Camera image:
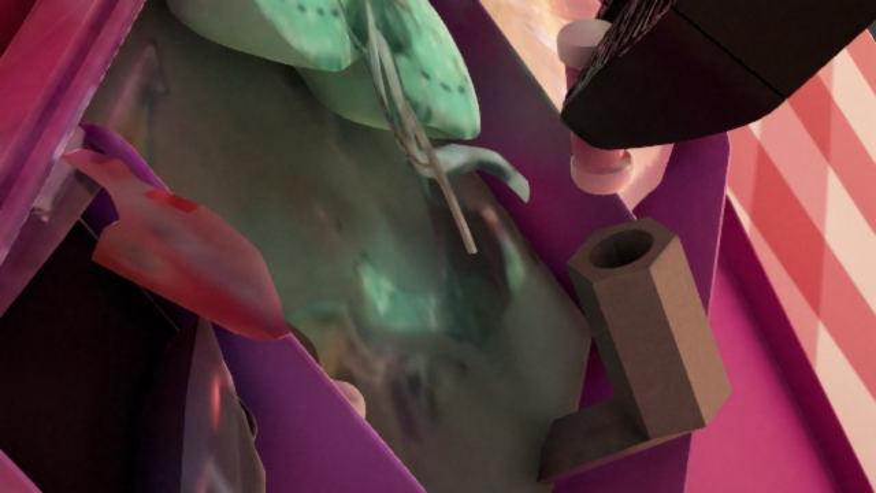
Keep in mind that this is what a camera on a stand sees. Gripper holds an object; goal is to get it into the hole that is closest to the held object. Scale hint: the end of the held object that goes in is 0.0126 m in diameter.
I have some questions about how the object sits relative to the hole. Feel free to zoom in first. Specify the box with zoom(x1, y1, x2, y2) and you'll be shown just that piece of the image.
zoom(380, 0, 760, 380)
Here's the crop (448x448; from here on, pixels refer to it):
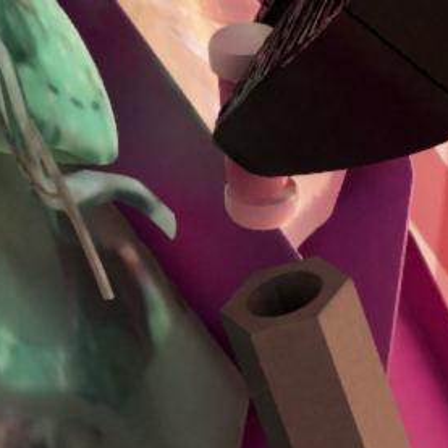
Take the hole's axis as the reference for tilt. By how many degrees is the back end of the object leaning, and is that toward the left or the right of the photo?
15°, toward the right.
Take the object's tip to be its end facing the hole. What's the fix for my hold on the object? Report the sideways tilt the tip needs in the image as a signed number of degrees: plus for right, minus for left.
15°
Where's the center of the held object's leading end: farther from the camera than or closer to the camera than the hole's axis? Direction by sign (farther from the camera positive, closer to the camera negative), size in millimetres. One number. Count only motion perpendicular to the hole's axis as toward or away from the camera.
-1.1
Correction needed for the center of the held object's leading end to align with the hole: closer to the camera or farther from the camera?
farther
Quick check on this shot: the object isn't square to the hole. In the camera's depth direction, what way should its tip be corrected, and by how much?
Toward the camera, 6°
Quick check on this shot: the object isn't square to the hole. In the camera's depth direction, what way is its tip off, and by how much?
Away from the camera, 6°
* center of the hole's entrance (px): [284, 294]
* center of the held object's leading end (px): [263, 212]
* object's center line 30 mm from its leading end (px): [256, 57]
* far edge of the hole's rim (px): [277, 275]
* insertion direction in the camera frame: [0.34, 0.82, 0.47]
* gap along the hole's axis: 17.1 mm
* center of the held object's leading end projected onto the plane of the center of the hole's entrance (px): [293, 294]
